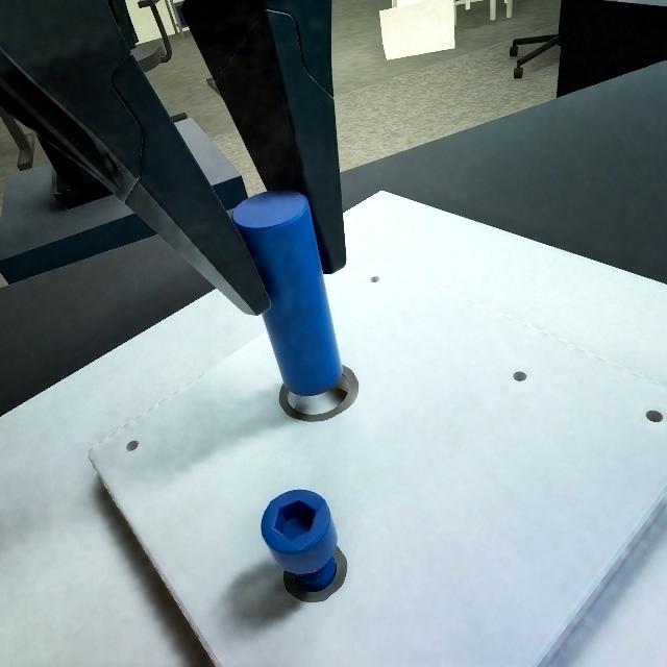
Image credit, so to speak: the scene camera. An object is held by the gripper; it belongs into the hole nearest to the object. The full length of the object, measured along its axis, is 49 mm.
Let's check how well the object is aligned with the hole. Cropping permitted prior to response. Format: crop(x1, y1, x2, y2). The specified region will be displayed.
crop(150, 180, 470, 500)
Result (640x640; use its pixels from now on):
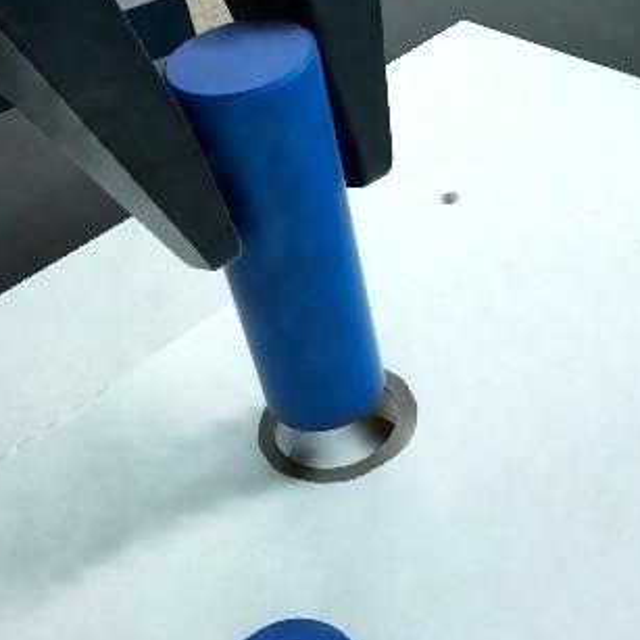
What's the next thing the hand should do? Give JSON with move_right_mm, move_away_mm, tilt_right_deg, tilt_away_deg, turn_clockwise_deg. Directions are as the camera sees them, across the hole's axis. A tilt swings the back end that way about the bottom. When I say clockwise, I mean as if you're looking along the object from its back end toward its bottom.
{"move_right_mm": 0.2, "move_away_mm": -0.2, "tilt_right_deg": -1, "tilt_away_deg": 2, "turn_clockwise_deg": 0}
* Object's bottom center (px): (325, 387)
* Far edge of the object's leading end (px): (313, 347)
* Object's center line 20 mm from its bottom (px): (295, 274)
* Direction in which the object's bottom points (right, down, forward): [0.15, 0.73, 0.67]
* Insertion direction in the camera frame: [0.18, 0.74, 0.64]
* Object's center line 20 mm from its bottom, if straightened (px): (291, 271)
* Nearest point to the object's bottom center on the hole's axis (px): (326, 388)
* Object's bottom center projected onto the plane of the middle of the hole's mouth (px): (334, 418)
